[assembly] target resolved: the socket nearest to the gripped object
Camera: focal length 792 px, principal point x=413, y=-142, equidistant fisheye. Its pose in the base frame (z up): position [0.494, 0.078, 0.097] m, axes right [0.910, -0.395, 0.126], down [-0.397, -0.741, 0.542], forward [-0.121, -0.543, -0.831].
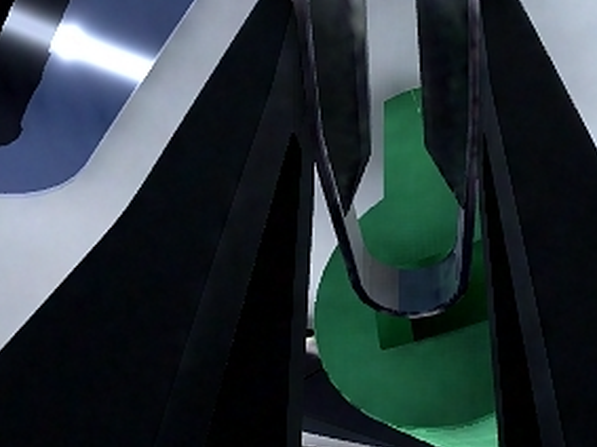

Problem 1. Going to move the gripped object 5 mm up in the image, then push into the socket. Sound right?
Not yet. Swing the gripped object's rear end 21° left and 15° down in the image, pivoting on its leading end. Twist it 5° counterclockwise, as seen from its rear end. Then make that move, and slide it straight in.

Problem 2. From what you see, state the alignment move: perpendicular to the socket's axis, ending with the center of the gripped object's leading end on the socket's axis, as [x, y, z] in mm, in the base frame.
[0.3, 0.0, -5.0]

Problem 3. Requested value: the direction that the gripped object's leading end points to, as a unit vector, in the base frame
[-0.38, -0.90, 0.20]

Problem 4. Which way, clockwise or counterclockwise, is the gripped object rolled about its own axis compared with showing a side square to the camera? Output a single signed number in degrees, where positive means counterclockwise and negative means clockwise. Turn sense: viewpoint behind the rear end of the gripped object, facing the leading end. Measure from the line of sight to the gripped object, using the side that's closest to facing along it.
-2

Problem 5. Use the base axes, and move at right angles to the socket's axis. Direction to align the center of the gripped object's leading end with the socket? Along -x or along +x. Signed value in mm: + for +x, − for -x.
0

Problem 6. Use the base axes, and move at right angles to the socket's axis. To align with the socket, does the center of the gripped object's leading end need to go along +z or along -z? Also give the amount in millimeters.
5 mm -z

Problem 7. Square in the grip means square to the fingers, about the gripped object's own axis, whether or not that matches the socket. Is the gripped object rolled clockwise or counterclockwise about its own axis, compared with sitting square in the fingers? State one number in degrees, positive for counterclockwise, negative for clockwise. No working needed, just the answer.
1

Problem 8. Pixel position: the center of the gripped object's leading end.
x=412, y=296

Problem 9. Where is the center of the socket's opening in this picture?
x=440, y=293

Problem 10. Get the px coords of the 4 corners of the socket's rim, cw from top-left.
x=370, y=275, x=498, y=233, x=517, y=310, x=380, y=351

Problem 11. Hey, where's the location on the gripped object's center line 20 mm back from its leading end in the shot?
x=406, y=201

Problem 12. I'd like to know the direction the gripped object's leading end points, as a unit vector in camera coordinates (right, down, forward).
[0.03, 0.93, 0.37]

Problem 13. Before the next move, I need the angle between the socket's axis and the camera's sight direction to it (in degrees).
30

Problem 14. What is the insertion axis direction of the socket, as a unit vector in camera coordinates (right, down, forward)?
[0.39, 0.74, 0.54]

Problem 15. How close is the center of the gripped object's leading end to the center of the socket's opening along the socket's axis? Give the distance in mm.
12 mm

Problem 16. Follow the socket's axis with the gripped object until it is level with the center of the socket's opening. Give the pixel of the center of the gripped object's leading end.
x=443, y=321

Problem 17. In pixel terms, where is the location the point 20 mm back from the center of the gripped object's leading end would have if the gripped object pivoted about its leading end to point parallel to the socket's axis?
x=346, y=240
